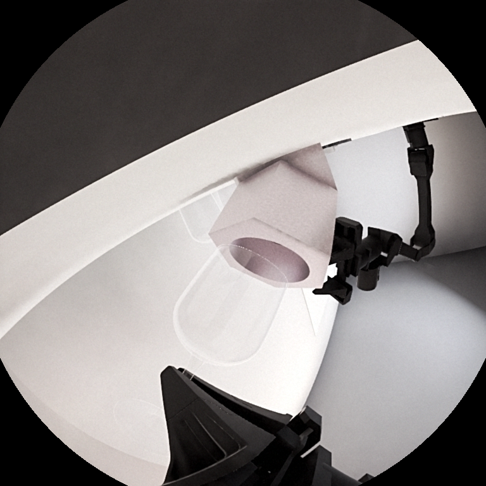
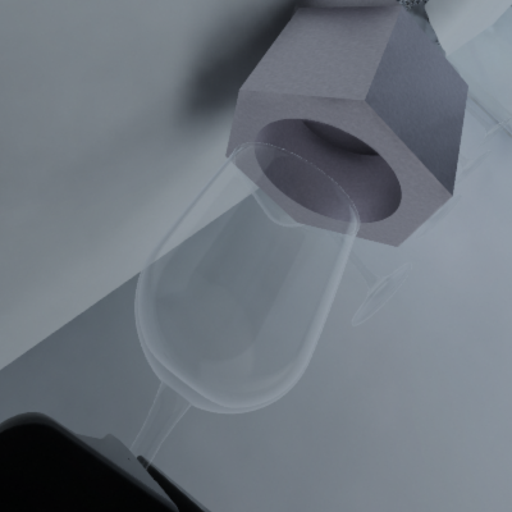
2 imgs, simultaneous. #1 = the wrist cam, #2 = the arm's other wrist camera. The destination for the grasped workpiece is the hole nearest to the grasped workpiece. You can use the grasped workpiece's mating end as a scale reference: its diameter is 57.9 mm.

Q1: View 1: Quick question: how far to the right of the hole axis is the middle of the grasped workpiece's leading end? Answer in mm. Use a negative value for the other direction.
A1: -9.2
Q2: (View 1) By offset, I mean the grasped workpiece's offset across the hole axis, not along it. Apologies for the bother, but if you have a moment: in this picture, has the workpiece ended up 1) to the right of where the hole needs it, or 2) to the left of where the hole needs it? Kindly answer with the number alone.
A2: 2
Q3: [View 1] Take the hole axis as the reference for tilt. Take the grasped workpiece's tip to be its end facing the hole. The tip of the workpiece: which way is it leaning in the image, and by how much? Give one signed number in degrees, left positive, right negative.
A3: -6.7°
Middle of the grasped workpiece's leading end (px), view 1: (251, 269)
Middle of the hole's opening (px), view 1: (268, 263)
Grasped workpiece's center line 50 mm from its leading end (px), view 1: (212, 334)
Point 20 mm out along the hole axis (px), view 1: (258, 289)
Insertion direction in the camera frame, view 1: [0.38, -0.80, 0.46]
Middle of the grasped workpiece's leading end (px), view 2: (293, 191)
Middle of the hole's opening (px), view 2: (323, 174)
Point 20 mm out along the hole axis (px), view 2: (303, 221)
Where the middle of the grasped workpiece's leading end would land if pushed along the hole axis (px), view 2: (302, 171)
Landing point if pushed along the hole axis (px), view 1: (256, 258)
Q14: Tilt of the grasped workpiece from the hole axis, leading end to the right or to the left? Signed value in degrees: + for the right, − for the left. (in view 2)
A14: 5.1
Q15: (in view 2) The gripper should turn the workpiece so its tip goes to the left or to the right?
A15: So the tip goes to the left.
